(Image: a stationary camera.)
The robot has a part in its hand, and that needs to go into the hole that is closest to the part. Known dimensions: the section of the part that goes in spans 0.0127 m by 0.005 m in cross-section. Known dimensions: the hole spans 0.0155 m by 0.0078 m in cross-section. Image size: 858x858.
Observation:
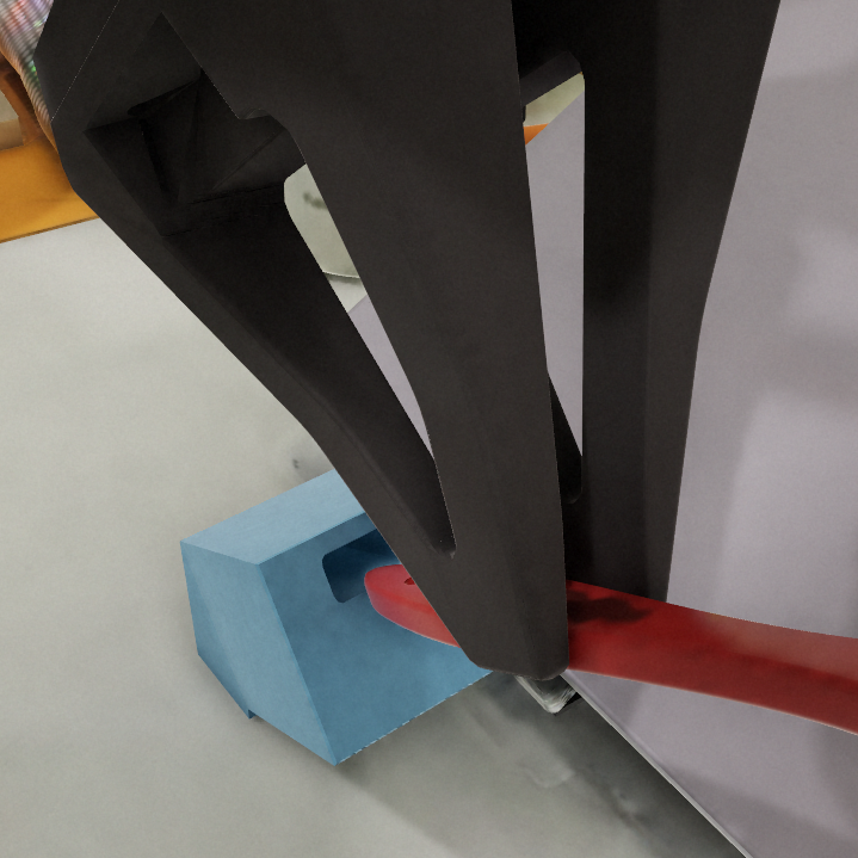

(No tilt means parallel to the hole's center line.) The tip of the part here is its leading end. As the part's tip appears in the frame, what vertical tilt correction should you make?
Tip tilted up
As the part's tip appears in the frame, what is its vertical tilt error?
Tip tilted down
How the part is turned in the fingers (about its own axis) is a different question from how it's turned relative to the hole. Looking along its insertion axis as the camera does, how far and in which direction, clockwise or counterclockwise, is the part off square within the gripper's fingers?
It's 3° counterclockwise off square in the fingers.
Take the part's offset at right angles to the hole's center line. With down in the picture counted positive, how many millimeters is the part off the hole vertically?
3.5 mm
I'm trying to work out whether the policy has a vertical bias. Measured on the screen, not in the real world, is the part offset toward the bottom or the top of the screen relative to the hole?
Bottom
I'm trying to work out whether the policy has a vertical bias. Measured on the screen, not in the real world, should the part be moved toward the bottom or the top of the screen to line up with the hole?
Top
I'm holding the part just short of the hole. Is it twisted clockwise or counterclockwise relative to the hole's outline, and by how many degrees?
Clockwise, 2 degrees.
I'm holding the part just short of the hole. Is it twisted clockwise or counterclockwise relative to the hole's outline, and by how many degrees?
Clockwise, 2 degrees.
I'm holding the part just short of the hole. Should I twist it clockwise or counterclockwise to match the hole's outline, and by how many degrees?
Counterclockwise, 2 degrees.
